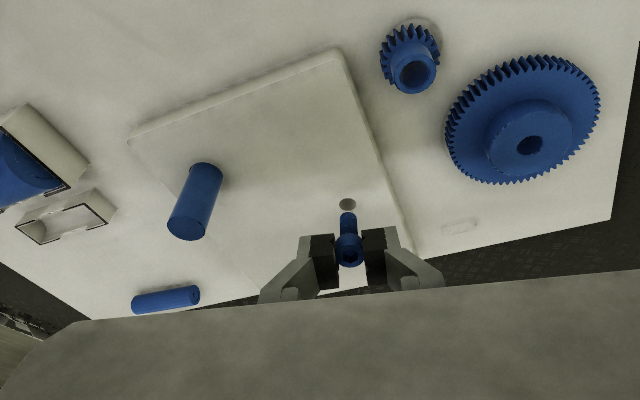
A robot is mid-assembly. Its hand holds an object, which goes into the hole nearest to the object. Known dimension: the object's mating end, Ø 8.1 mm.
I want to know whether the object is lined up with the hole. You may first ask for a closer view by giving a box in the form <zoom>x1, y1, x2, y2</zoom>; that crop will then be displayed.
<zoom>280, 150, 420, 290</zoom>
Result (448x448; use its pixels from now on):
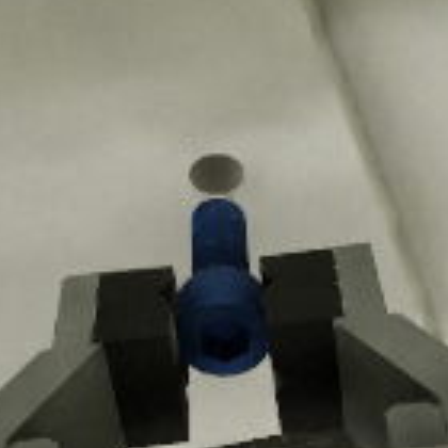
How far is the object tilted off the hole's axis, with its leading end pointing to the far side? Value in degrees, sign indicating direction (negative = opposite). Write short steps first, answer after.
Leading end at [218, 218]
20 mm back along its center line: [222, 302]
If it were straight, that would be at [222, 323]
The difference has a component of 19.1 px to the near side
At about 4.69 px/mm, that's 19.1 / 4.69 = 4.1 mm
Its rear end leans asin(4.1 / 20) = 12° that way, so its leading end points to the far side
Final answer: 12
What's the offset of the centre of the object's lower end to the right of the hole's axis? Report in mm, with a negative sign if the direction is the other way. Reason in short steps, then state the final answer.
Leading end at [218, 218], hole at [216, 175]
Gap along the axis ≈ 16.5 mm
Pushed straight in, it lands at [215, 143]
Its miss has a component of 0.0 px left
Scale that way ≈ 6.21 px/mm
Offset = 0.0 / 6.21 = 0.0 mm
Final answer: 0.0
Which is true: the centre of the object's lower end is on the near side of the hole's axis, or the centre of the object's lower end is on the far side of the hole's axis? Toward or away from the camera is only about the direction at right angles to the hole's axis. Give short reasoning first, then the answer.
Leading end at [218, 218], hole at [216, 175]
Gap along the axis ≈ 16.5 mm
Pushed straight in, it lands at [215, 143]
Its miss has a component of 31.5 px to the near side
Scale that way ≈ 4.5 px/mm
Offset = 31.5 / 4.5 = 7.0 mm
Final answer: Near side
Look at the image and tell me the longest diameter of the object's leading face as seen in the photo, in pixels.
54
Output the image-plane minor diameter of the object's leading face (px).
45
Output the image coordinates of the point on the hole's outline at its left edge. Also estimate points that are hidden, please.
[189, 176]
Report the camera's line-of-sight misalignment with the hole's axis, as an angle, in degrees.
44
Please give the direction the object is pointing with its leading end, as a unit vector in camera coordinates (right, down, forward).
[0.04, -0.52, 0.85]
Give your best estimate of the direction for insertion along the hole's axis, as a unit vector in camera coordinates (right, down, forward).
[0.03, -0.69, 0.73]
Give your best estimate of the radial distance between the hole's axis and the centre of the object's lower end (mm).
7.0
